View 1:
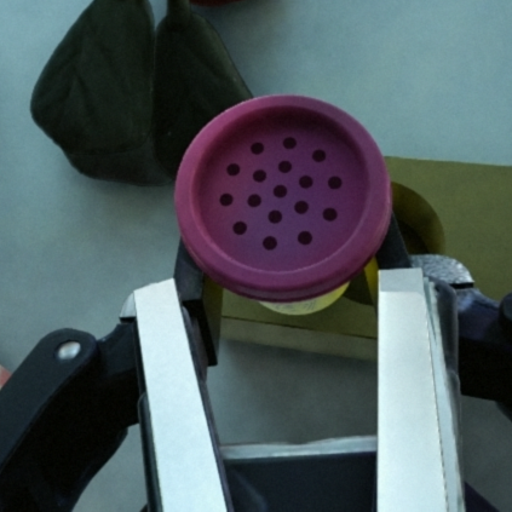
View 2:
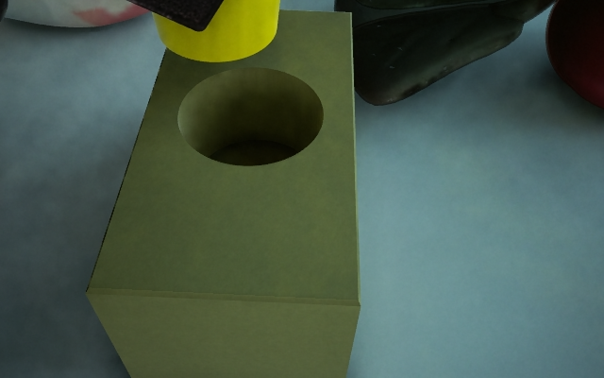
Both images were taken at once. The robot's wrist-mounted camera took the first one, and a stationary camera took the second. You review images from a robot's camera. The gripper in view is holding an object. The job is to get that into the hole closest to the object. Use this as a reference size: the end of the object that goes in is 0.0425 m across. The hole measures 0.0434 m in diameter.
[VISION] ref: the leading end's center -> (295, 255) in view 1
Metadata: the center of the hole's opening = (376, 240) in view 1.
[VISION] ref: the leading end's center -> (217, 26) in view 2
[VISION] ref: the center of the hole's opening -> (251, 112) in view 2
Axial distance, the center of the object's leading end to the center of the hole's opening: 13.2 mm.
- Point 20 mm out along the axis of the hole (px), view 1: (379, 219)
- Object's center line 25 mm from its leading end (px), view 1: (288, 228)
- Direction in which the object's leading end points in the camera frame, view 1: [0.17, 0.43, 0.89]
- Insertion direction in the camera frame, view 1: [0.17, 0.42, 0.89]
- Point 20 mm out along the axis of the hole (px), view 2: (247, 57)
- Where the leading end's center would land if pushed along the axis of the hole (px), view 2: (221, 61)
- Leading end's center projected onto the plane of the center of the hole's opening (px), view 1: (298, 266)
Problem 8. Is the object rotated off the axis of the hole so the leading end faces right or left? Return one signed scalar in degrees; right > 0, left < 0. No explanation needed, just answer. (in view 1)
-0.2
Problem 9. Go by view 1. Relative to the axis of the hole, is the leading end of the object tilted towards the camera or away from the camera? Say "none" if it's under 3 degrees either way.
none
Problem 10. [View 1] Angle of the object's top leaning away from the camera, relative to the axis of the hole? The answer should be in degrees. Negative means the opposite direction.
1.1
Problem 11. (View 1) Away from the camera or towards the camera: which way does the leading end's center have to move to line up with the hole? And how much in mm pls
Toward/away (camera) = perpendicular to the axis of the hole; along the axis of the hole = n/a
9 mm away
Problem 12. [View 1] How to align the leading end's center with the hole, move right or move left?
Right
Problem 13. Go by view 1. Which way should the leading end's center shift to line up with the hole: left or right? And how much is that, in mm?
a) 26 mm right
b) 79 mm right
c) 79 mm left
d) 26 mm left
a
